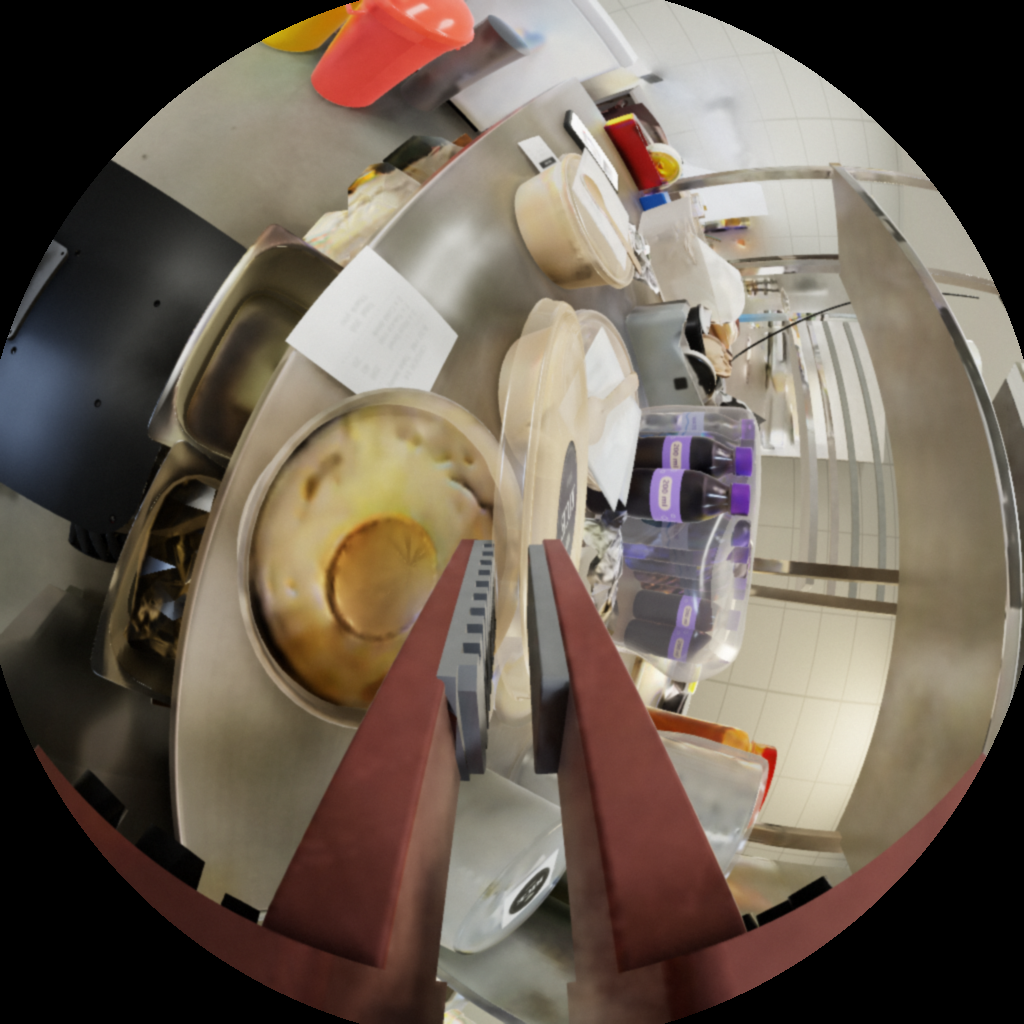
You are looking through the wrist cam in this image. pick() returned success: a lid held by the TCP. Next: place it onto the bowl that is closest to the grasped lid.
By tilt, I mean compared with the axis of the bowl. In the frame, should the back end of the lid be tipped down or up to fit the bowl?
down
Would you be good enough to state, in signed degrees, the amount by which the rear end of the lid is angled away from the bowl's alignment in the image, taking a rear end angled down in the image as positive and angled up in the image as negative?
-3°
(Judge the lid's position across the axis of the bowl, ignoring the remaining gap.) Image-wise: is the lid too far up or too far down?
Too far up
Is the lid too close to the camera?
No.
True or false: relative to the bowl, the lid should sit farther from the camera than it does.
False
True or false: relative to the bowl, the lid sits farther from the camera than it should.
True
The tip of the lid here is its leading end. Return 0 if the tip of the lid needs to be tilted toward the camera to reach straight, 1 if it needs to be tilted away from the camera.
1
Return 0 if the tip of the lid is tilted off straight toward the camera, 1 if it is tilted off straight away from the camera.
0
